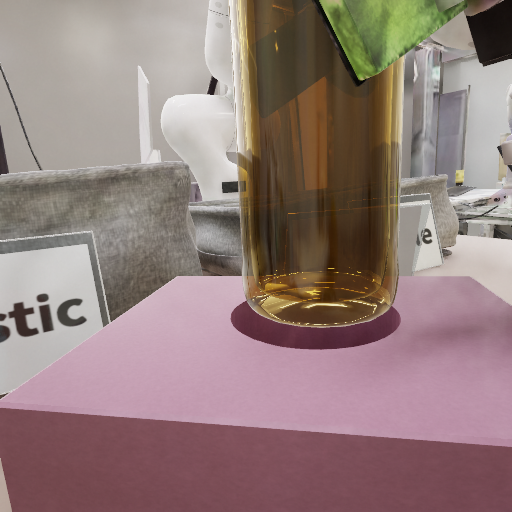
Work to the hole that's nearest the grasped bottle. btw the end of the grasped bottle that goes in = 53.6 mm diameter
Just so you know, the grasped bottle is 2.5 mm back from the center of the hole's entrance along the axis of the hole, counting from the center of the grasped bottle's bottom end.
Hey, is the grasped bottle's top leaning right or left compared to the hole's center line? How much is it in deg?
0°
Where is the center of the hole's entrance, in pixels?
(312, 312)
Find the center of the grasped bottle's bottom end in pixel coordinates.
(317, 304)
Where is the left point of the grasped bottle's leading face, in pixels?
(251, 303)
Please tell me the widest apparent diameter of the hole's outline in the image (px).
170
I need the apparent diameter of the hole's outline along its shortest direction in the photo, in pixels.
61
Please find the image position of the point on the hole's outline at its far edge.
(312, 288)
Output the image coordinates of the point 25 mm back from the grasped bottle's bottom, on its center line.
(317, 235)
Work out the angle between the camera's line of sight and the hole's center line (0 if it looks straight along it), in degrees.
69
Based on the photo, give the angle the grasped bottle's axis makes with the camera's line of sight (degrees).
71
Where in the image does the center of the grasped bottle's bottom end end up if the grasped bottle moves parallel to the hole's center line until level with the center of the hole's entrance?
(318, 310)
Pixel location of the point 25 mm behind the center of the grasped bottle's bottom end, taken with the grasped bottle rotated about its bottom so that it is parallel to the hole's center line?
(317, 235)
